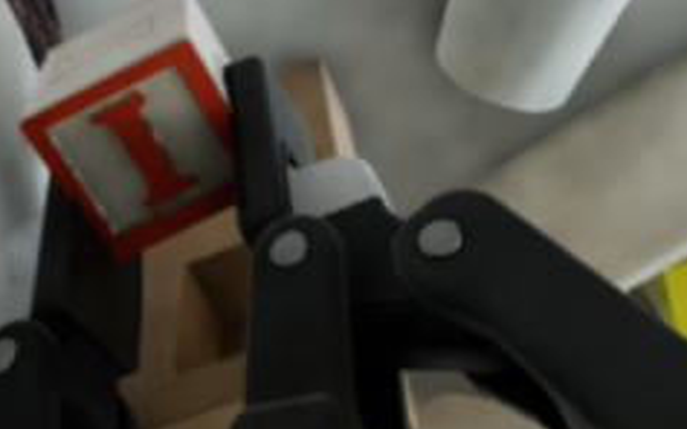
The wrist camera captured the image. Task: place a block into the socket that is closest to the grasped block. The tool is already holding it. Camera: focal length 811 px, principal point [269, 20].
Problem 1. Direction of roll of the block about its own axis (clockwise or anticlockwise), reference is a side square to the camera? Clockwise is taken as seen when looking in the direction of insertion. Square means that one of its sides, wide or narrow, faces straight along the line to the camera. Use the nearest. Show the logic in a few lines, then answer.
Across its leading end, its midline runs from [119, 214] to [263, 142]
Square to the camera, that would run from [120, 224] to [259, 134]
So it's rolled about 14° clockwise
Answer: clockwise
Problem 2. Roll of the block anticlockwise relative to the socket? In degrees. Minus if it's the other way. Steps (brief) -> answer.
Across its leading end, its midline runs from [119, 214] to [263, 142]
Matched to the socket, that would run from [120, 209] to [264, 146]
So it's rolled about 6° anticlockwise
Answer: 6
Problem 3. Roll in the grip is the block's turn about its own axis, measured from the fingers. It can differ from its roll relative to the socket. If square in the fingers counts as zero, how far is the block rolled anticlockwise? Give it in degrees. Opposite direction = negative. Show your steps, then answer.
Across its leading end, its midline runs from [119, 214] to [263, 142]
Square in the fingers, that would run from [121, 208] to [264, 147]
So it's rolled about 7° anticlockwise
Answer: 7
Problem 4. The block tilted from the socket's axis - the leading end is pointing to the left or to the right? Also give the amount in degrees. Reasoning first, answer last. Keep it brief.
Leading end at [191, 178]
20 mm back along its center line: [136, 89]
If it were straight, that would be at [141, 87]
The difference has a component of 5.8 px to the left
At about 5.9 px/mm, that's 5.8 / 5.9 = 1.0 mm
Its back end leans asin(1.0 / 20) = 3° that way, so its leading end points to the right
Answer: right, 3°
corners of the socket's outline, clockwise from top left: [185, 264], [316, 215], [330, 321], [172, 377]
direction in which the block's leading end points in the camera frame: [0.44, 0.83, 0.34]
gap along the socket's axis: 26.9 mm
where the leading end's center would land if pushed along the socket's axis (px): [251, 288]
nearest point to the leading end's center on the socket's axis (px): [190, 179]
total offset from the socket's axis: 0.4 mm
